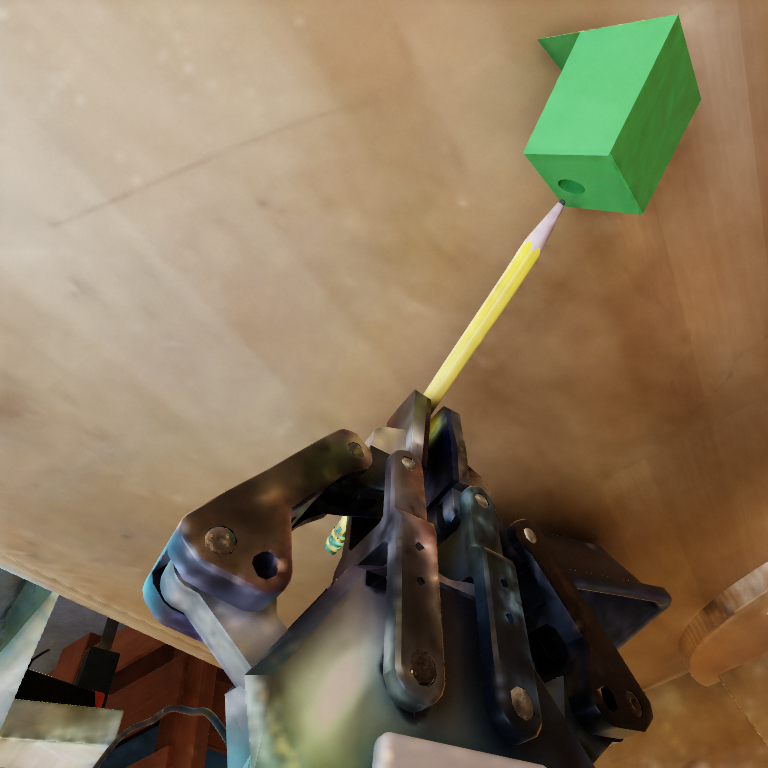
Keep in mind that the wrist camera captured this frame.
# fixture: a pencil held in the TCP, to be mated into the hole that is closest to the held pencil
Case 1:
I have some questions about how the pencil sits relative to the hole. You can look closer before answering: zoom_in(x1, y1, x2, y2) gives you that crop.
zoom_in(490, 160, 620, 290)
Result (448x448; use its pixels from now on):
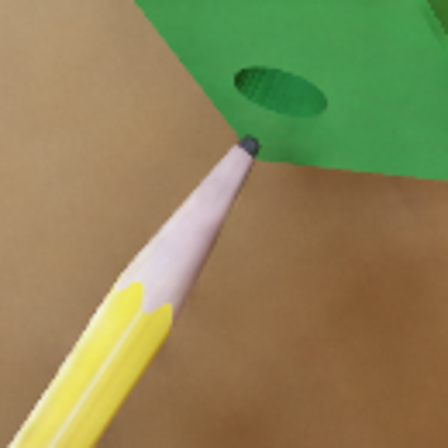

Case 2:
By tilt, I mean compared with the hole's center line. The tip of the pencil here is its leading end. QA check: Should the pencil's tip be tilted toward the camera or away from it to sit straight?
The tip should be tilted 17.5° away from the camera.

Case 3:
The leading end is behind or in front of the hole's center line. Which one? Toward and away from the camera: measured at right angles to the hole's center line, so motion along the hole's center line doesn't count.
Behind

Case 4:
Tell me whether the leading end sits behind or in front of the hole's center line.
Behind

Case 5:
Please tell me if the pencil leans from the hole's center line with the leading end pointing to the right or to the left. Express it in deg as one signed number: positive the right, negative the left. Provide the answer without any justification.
9.1

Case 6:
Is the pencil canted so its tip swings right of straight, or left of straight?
Right
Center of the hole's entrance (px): (280, 92)
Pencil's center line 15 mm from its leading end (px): (155, 283)
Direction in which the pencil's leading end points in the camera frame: [0.48, -0.78, -0.41]
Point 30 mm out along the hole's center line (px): (127, 404)
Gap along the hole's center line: 2.2 mm
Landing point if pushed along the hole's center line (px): (266, 114)
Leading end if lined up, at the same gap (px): (268, 116)
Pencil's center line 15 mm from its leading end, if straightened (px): (181, 288)
